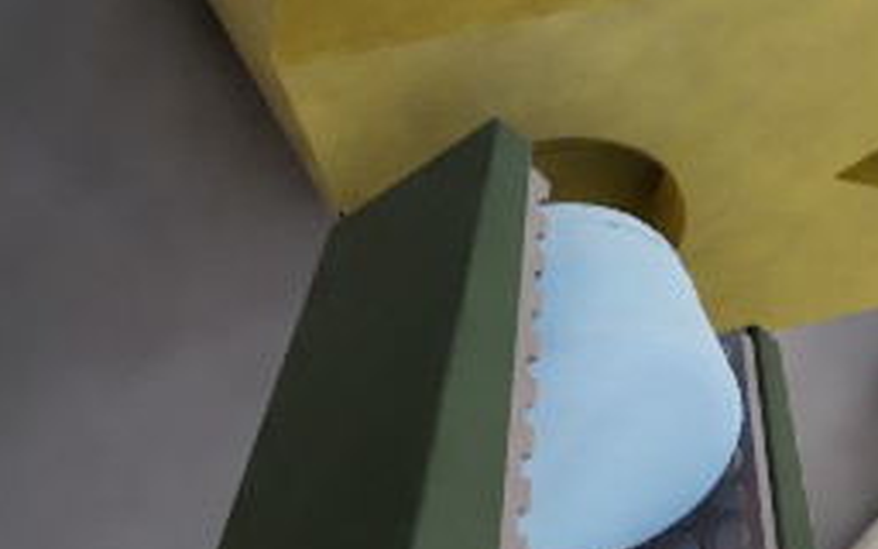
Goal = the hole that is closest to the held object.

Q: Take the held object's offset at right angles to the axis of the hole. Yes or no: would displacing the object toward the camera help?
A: No

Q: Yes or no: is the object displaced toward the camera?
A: Yes

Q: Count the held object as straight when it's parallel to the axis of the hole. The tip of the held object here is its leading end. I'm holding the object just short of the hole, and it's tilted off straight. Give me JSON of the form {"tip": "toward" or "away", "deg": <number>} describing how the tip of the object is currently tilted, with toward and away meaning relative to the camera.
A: {"tip": "away", "deg": 10.6}

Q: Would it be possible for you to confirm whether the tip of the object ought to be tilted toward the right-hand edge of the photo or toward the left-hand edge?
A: It ought to be tilted toward the right-hand edge.

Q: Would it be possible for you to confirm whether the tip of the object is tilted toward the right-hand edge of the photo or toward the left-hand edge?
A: It is tilted toward the left-hand edge.

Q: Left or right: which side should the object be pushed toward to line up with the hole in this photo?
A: right

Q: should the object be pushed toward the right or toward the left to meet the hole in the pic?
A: toward the right

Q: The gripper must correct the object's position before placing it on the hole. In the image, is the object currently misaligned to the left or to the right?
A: To the left
